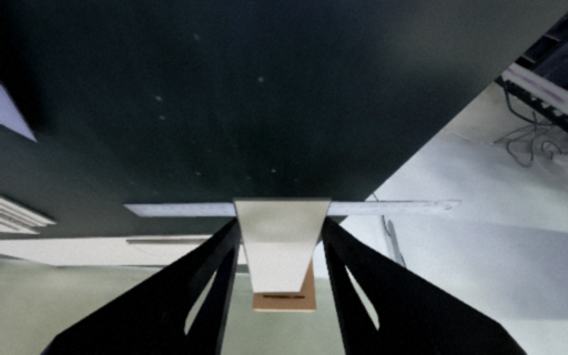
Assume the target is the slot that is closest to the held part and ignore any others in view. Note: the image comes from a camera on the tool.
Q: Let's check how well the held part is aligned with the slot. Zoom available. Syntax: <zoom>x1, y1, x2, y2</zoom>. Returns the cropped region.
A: <zoom>200, 190, 340, 330</zoom>
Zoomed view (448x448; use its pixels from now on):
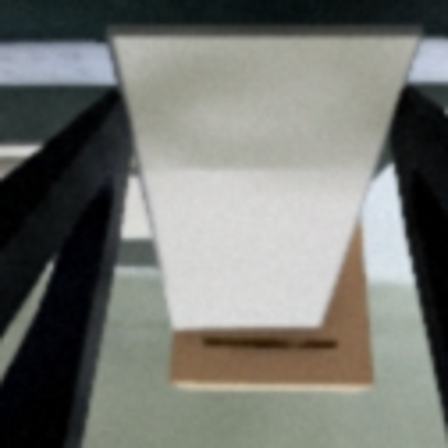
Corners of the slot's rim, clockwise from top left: (203, 337), (336, 340), (337, 348), (202, 346)
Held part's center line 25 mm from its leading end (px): (248, 302)

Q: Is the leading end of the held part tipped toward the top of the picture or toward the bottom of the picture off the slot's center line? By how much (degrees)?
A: 8° down
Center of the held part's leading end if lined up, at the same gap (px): (268, 333)
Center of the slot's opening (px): (269, 343)

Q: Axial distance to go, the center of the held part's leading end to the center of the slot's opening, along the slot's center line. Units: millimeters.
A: Can't tell exactly from nearly end-on: about 11 to 40 mm. A side view would settle it.

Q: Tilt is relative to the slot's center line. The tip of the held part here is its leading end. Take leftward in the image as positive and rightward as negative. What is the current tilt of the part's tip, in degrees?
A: 3°

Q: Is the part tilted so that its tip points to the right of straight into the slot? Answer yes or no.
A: no
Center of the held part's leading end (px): (247, 325)
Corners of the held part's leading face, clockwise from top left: (173, 323), (319, 321), (320, 327), (173, 329)

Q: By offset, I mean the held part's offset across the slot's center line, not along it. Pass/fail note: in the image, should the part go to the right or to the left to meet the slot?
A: To the right

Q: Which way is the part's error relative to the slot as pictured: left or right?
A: Left
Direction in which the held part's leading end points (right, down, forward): [-0.05, 0.72, 0.69]
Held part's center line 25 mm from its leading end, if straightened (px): (244, 315)
